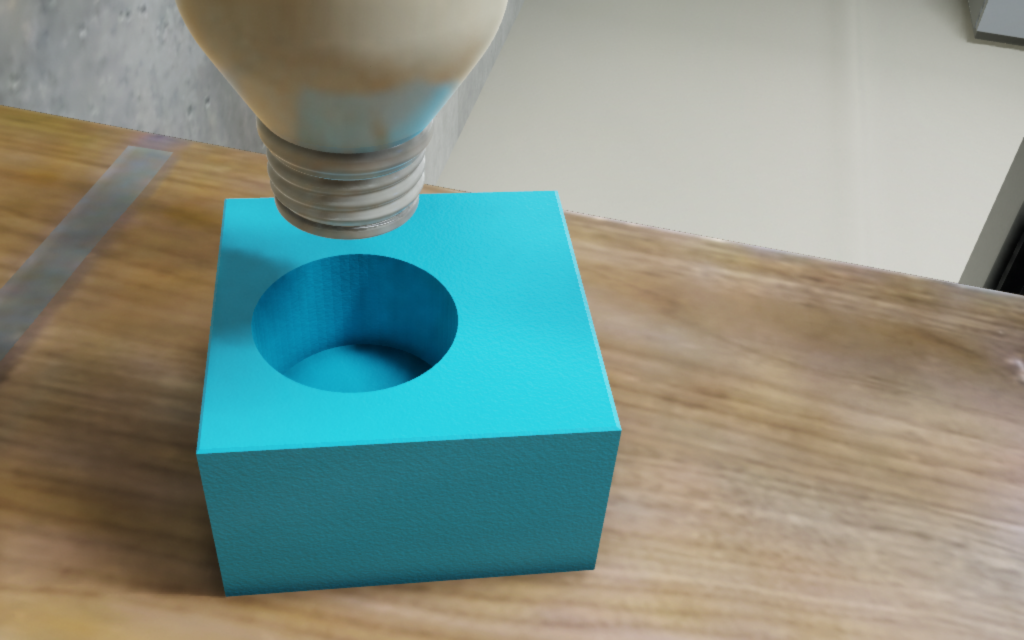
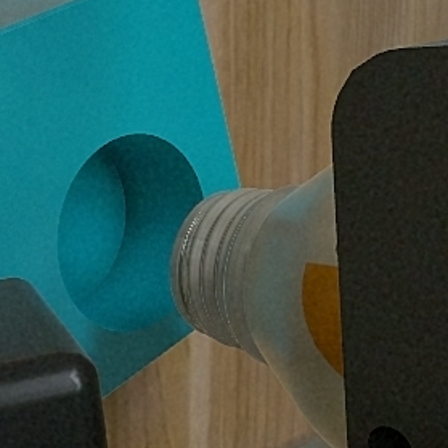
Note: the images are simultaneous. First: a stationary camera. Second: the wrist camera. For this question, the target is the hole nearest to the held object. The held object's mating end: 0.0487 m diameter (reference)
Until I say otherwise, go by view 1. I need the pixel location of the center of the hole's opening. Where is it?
[356, 318]

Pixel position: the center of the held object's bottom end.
[347, 198]

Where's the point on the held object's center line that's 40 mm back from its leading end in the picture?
[344, 39]

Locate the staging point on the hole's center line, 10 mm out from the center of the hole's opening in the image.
[354, 288]

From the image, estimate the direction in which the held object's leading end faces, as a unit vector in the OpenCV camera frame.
[-0.08, 0.76, 0.65]

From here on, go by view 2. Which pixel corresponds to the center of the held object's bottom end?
[222, 263]

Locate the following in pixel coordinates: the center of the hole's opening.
[137, 234]

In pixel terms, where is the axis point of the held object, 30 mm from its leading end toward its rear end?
[328, 283]

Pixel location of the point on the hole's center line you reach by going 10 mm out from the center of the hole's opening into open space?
[164, 239]

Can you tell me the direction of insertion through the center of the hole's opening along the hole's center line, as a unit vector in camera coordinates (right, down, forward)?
[-0.68, -0.15, 0.72]

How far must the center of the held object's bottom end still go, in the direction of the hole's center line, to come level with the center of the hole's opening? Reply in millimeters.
34 mm

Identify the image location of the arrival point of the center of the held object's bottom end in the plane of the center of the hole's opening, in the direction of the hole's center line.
[124, 244]

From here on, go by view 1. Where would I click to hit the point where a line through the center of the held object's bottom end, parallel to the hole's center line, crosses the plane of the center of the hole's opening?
[352, 306]

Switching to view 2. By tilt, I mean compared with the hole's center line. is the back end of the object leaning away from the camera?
no

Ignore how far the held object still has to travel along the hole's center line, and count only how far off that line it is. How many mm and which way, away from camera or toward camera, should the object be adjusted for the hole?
3 mm away from the camera.

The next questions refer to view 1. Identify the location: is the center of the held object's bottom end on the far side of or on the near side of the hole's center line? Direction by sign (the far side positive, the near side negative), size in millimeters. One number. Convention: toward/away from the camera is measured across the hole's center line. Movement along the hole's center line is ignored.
5

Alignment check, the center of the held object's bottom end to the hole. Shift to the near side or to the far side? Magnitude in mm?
Near side, 5 mm
